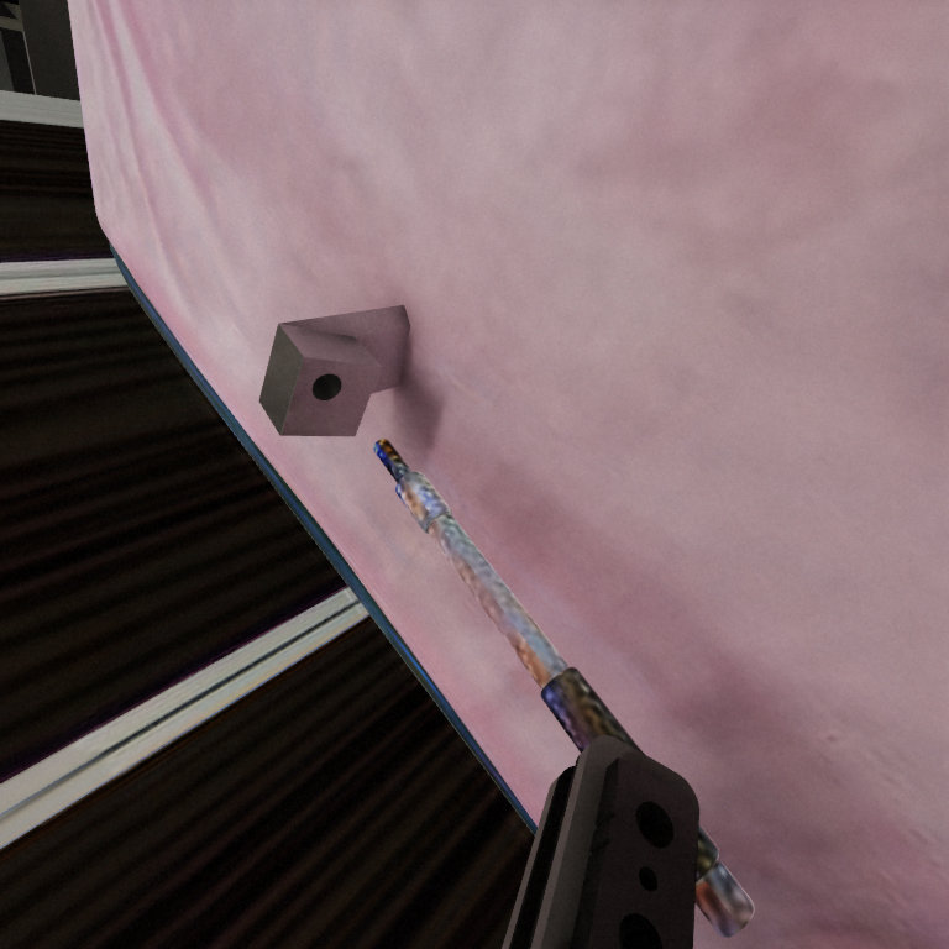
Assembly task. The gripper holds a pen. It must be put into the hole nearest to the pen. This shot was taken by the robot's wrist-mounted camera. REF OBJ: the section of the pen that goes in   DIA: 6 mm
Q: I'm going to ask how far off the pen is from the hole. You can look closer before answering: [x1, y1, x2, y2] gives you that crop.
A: [280, 350, 470, 540]
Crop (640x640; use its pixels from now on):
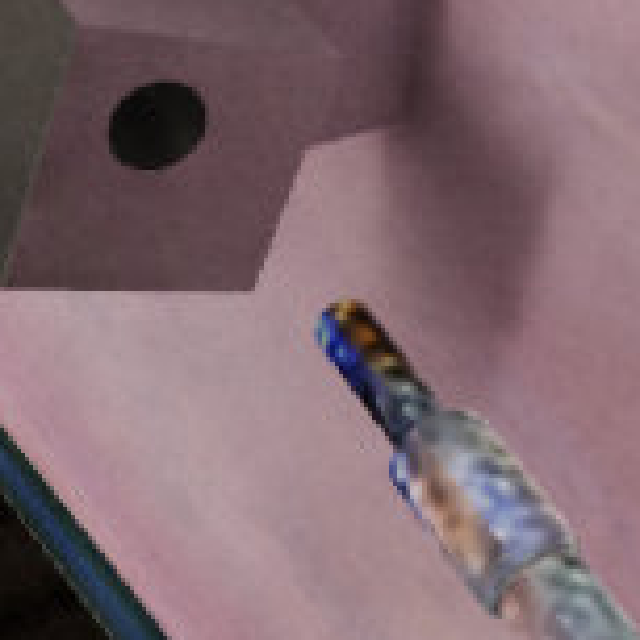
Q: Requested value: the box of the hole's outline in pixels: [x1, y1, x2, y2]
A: [107, 80, 207, 171]
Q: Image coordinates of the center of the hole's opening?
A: (157, 126)
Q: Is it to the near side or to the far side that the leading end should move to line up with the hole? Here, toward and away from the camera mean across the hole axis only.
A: Near side
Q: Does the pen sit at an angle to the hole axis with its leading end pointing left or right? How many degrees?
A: 1.0° right
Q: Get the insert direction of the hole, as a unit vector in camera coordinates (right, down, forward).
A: [-0.57, -0.62, 0.54]
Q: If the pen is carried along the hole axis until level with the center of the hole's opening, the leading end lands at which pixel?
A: (191, 133)
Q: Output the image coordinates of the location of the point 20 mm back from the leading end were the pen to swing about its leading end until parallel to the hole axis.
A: (440, 448)
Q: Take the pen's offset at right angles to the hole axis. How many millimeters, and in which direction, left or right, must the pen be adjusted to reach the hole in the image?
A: 2.4 mm, left
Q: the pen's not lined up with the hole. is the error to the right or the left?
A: to the right
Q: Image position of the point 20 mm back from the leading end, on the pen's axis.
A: (438, 452)
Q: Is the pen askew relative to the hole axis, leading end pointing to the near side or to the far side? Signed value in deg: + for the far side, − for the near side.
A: -0.9
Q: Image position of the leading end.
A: (338, 318)
